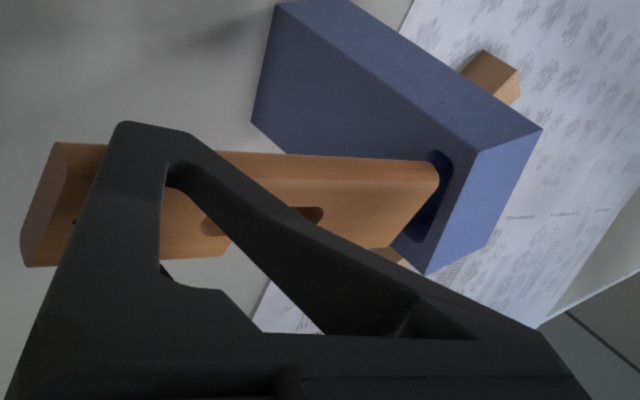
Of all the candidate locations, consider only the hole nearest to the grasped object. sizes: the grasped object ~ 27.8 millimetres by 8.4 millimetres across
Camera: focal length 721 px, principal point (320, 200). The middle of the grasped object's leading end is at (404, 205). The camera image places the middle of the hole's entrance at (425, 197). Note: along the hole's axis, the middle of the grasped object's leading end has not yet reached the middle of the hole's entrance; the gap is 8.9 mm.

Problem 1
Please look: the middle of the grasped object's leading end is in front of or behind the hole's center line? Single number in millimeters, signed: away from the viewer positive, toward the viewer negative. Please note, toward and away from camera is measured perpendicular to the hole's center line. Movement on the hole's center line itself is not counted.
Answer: 0
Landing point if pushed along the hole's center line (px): (426, 196)
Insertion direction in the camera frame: [0.73, -0.26, 0.63]
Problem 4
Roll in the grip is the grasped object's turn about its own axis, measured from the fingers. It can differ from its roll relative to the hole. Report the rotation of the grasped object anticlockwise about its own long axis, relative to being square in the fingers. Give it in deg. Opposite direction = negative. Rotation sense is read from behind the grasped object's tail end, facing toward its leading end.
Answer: -8
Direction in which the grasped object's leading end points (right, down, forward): [0.76, 0.00, 0.65]
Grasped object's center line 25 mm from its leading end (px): (330, 206)
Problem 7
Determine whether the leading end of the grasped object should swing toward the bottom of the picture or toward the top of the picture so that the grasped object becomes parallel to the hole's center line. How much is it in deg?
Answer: Up, 14°
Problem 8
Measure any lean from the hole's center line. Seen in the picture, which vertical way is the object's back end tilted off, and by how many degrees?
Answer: Up, 14°
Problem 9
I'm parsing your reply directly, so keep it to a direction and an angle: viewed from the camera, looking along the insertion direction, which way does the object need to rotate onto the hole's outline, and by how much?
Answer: counterclockwise 11°
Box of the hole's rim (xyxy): [401, 150, 453, 242]
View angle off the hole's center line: 43°
